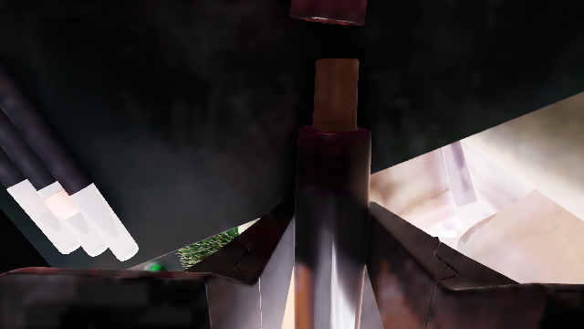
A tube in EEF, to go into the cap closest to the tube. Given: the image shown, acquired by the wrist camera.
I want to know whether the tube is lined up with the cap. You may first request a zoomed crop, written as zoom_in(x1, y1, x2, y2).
zoom_in(260, 0, 490, 230)
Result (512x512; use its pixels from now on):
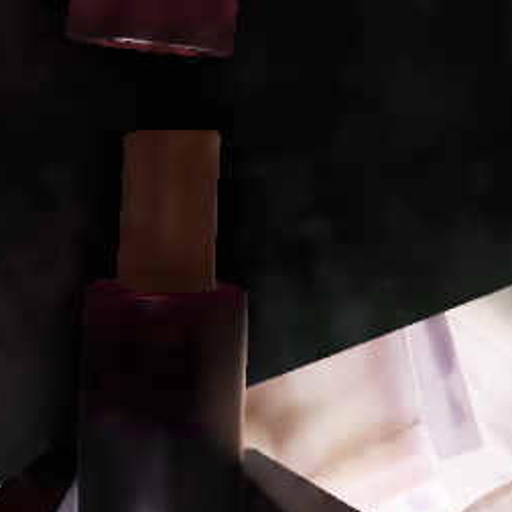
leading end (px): (171, 131)
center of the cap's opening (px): (147, 47)
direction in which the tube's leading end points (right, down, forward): [0.00, -0.96, -0.27]
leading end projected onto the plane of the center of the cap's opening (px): (184, 53)
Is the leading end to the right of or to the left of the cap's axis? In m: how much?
0.004 m right
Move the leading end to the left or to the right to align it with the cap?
left
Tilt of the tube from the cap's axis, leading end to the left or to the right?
left
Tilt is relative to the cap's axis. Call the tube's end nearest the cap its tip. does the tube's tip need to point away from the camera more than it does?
no
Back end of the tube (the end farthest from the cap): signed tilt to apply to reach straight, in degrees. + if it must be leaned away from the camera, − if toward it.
5°
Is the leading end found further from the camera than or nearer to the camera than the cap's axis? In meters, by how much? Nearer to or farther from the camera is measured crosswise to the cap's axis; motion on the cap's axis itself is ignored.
Can't tell exactly from this view: probably between 0.006 m nearer and 0.008 m further. I'd look again from closer, or from another side.
